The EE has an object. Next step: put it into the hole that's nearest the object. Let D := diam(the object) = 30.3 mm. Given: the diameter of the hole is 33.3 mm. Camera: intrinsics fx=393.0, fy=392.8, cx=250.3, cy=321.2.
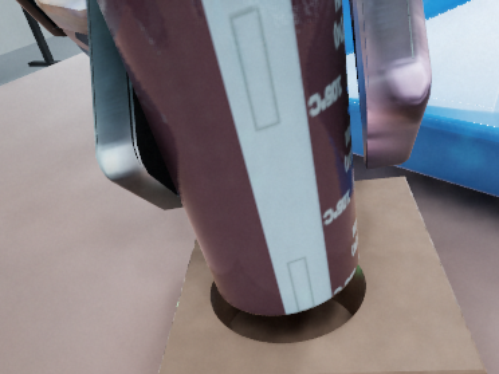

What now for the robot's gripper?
Swing the object's upper end 6° to the right, pivoting on its bottom. Shift the object 1.7 mm nearer to the camera. Then slide it straight in.
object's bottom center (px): (285, 266)
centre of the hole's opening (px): (286, 284)
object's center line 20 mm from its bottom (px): (264, 179)
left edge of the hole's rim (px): (210, 291)
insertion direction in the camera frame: [0.13, 0.68, 0.72]
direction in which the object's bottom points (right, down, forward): [0.25, 0.67, 0.70]
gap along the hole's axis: 3.6 mm
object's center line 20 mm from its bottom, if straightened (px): (277, 177)
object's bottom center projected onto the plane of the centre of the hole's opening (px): (286, 279)
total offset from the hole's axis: 1.7 mm
